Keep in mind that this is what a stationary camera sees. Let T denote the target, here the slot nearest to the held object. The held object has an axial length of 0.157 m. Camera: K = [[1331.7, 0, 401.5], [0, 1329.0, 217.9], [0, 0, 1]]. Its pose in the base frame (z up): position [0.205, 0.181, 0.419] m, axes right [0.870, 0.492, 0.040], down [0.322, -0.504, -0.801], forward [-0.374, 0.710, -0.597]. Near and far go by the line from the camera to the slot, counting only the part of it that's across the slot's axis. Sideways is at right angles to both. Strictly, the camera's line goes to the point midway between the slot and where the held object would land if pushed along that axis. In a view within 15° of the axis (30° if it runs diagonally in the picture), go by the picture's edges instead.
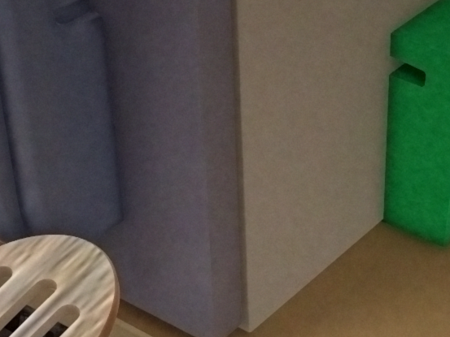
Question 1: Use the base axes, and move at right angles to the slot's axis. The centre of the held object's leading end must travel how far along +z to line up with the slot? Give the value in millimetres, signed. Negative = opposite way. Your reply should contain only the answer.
1
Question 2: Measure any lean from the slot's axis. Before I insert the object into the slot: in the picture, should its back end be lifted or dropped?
Lifted
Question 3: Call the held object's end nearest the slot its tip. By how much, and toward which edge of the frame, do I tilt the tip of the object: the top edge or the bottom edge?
6° toward the bottom edge
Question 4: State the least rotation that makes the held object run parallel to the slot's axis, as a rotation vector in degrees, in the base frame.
[-11, 0, 2]
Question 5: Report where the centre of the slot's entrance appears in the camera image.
(356, 52)
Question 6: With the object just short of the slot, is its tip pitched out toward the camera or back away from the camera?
Out toward the camera
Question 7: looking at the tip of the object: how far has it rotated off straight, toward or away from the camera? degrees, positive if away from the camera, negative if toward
-9°
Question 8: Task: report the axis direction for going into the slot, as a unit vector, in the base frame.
[0.00, 1.00, 0.00]
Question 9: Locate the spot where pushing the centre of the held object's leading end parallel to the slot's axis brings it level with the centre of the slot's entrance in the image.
(336, 52)
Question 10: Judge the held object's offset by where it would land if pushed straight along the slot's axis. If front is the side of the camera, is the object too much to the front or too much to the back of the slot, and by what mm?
Too much to the back, 4 mm.
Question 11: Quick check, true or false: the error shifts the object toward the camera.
False
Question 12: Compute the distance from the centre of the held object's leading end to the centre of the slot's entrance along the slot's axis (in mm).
78
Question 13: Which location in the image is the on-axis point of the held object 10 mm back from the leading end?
(51, 284)
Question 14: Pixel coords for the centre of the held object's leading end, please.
(91, 245)
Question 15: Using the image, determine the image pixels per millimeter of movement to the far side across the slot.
3.6
